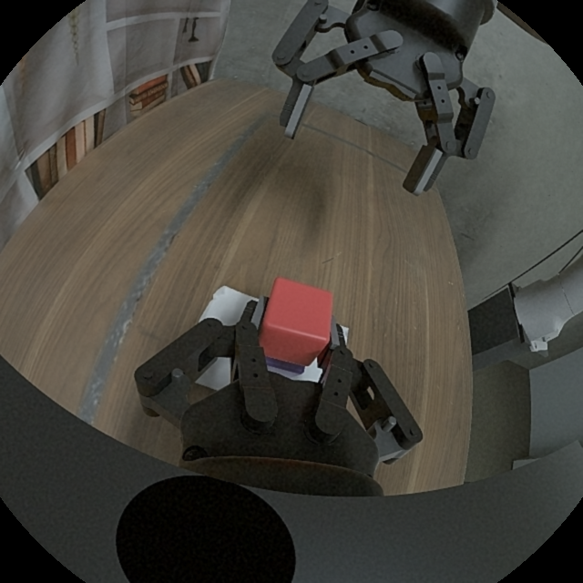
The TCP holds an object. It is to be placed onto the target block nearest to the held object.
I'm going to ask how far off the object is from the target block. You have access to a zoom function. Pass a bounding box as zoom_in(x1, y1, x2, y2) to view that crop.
zoom_in(230, 280, 340, 390)
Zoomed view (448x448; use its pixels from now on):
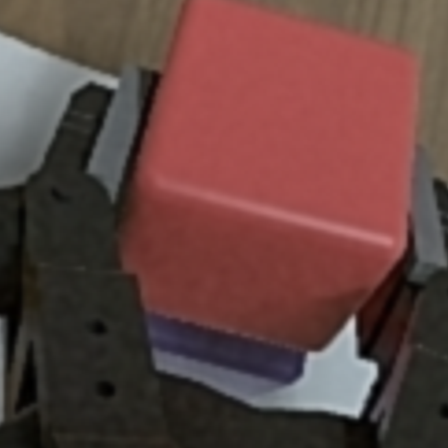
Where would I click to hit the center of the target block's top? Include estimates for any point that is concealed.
(228, 261)
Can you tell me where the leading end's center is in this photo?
(232, 235)
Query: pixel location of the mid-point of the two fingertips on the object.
(259, 163)
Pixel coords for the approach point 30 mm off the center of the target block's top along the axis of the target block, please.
(272, 217)
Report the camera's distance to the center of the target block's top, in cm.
20.3 cm
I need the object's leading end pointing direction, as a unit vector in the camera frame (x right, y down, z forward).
[-0.24, 0.62, 0.74]
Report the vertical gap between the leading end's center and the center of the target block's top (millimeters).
14.5 mm
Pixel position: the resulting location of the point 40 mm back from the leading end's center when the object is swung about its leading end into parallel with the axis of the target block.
(300, 162)
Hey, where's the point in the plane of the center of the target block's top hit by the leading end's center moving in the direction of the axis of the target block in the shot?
(213, 255)
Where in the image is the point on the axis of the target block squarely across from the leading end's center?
(248, 241)
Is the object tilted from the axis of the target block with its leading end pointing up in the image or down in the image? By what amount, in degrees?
Down, 12°
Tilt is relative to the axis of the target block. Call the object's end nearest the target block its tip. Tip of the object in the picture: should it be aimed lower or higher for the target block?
higher
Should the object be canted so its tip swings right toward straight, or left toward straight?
Left
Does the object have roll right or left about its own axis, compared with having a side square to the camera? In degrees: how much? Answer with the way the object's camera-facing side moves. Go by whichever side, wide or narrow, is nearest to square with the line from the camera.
Right, 12°
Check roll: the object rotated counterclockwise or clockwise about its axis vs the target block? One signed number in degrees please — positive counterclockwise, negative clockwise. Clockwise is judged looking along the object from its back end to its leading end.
0
